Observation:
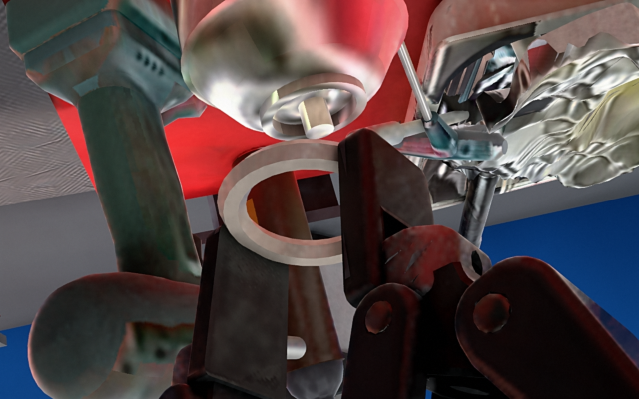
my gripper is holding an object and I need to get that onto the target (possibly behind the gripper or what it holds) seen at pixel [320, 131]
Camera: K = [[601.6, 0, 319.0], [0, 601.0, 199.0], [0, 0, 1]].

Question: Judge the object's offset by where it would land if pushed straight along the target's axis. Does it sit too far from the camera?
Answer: No.
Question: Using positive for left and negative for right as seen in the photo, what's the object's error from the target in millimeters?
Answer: +7.0 mm
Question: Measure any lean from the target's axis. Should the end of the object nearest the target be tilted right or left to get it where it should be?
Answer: left
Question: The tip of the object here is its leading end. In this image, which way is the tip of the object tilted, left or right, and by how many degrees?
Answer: Right, 12 degrees
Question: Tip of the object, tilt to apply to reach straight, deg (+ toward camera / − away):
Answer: 21°
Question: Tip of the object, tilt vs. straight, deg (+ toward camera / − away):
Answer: -21°
